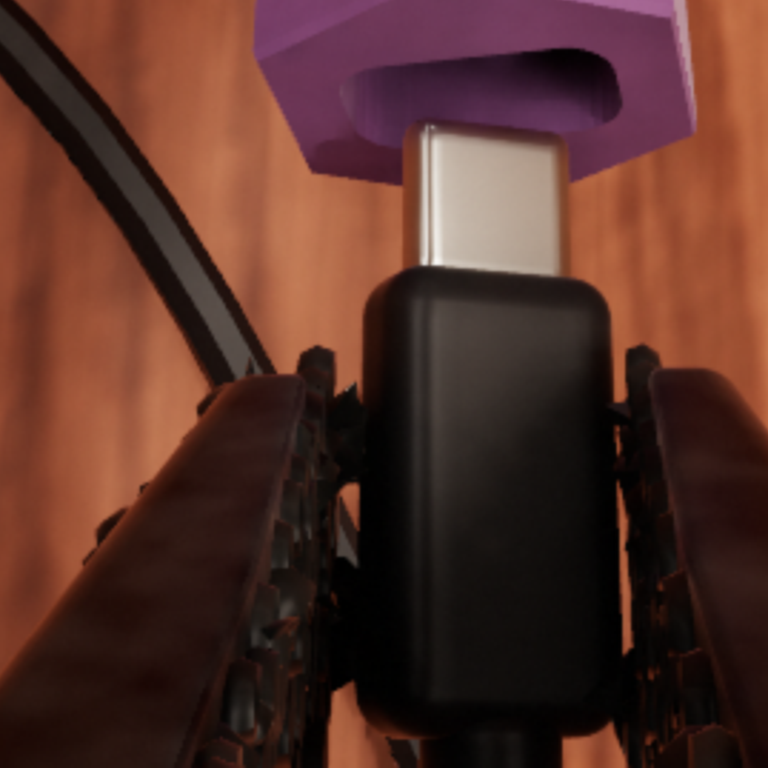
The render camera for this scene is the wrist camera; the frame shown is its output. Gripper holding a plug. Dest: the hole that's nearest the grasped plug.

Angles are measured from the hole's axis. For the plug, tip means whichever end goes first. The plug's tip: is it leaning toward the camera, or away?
toward
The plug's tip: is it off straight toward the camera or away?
Toward, by 13°.
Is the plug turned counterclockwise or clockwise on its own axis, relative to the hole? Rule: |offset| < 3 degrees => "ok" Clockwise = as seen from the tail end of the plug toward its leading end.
Clockwise
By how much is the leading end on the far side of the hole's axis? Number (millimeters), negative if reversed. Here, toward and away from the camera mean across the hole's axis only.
0.0
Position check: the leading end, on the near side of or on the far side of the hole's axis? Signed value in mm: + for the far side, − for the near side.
0.0
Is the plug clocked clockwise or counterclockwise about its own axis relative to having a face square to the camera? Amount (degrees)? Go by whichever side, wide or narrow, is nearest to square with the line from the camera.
Clockwise, 24 degrees
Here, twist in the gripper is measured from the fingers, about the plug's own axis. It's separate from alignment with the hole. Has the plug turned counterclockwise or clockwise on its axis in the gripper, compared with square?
Clockwise
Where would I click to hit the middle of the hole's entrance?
(482, 99)
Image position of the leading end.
(486, 126)
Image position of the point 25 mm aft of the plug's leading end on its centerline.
(490, 712)
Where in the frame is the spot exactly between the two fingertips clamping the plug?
(484, 489)
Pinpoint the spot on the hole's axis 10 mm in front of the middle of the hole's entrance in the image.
(485, 298)
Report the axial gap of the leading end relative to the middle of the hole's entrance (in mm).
1.4 mm
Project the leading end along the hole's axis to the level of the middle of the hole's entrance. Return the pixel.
(486, 99)
